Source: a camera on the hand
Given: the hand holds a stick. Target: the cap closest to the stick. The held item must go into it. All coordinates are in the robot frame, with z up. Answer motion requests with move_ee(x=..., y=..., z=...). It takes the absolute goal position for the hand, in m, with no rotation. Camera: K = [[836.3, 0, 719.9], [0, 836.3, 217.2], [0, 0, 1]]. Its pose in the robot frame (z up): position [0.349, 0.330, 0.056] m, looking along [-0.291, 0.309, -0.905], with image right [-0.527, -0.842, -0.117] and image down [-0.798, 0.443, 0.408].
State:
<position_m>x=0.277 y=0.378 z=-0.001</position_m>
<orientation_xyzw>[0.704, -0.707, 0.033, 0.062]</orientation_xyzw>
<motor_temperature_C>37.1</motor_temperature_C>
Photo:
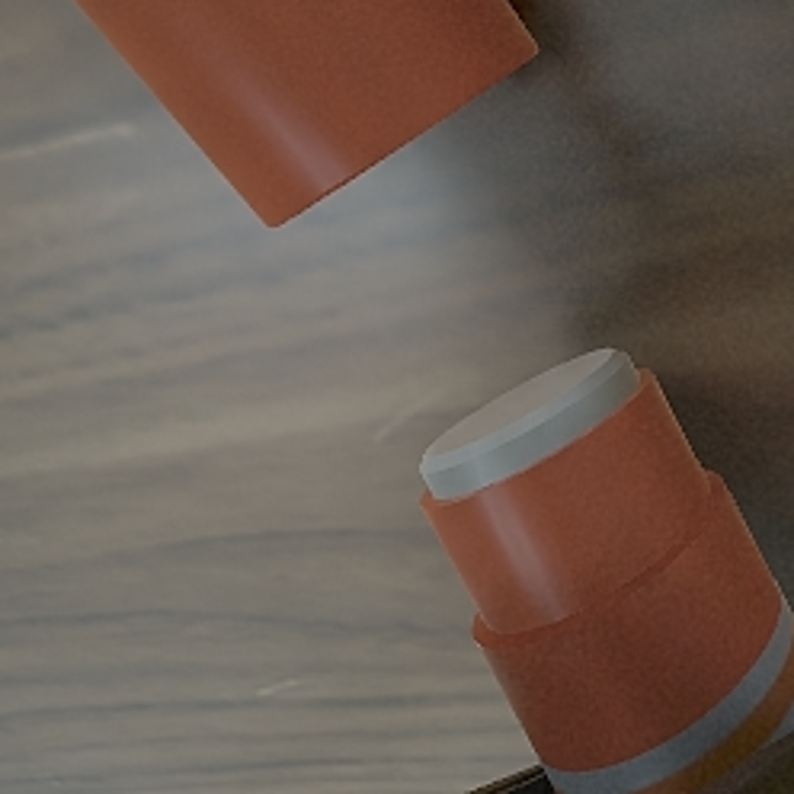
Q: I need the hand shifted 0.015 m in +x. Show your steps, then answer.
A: Now at x=0.277 y=0.378 z=-0.001
Move by x=0.015 y=0.000 z=0.000
x: 0.277 + 0.015 = 0.292
y: 0.378 + 0.000 = 0.378
z: -0.001 + 0.000 = -0.001
=> move_ee(x=0.292, y=0.378, z=-0.001)
